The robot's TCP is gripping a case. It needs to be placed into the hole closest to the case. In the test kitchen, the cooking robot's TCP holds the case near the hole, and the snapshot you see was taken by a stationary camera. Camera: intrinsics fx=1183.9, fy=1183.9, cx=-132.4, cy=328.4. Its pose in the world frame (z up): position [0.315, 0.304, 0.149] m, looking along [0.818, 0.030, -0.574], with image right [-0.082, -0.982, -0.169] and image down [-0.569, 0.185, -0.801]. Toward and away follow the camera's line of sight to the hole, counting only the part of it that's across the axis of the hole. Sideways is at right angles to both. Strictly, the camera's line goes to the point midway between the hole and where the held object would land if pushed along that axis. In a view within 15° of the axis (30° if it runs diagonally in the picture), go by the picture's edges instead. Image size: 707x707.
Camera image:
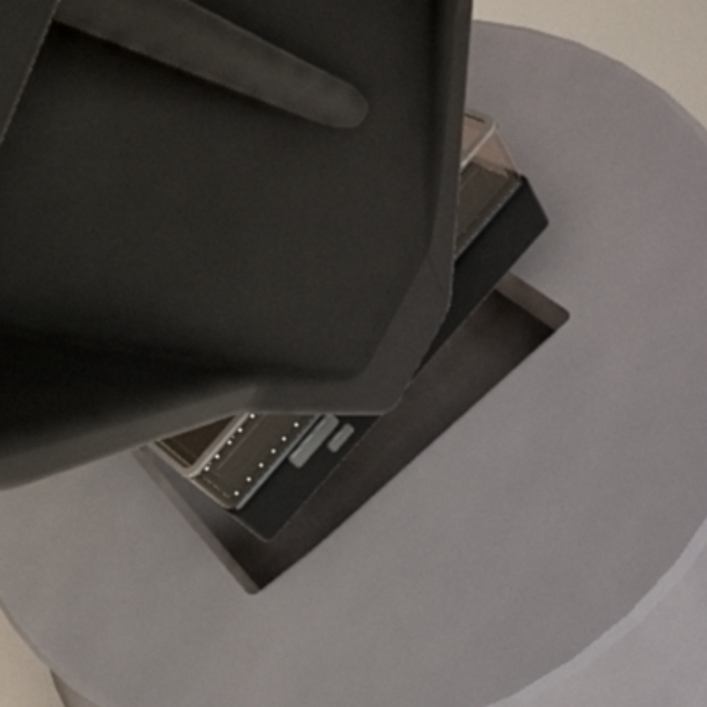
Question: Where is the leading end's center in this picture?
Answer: (262, 295)
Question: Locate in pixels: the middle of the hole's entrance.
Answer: (279, 345)
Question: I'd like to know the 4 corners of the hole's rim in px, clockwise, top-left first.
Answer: (57, 365), (300, 130), (577, 317), (253, 601)
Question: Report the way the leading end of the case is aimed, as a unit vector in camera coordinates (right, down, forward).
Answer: [0.63, 0.45, 0.63]
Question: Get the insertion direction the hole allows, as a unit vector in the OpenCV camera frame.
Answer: [0.63, 0.45, 0.63]
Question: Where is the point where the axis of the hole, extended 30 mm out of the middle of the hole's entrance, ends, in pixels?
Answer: (156, 212)
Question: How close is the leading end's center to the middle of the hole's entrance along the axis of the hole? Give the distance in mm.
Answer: 9.0 mm
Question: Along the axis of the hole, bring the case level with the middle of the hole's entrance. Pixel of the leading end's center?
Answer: (294, 332)
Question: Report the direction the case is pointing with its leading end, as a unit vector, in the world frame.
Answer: [0.21, -0.52, -0.83]
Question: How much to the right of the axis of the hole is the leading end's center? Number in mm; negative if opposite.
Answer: 2.2
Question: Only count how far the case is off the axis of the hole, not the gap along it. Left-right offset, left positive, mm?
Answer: -2.2 mm
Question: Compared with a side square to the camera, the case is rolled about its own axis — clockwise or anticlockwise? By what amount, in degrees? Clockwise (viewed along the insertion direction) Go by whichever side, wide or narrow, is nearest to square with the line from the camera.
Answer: Anticlockwise, 13°
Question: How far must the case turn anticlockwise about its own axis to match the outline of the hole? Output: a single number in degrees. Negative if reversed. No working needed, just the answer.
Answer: -8
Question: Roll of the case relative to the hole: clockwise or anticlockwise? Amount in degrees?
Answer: Anticlockwise, 8°
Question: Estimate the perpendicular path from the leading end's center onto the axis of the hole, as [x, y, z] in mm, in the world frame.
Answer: [-0.3, 1.9, -1.2]
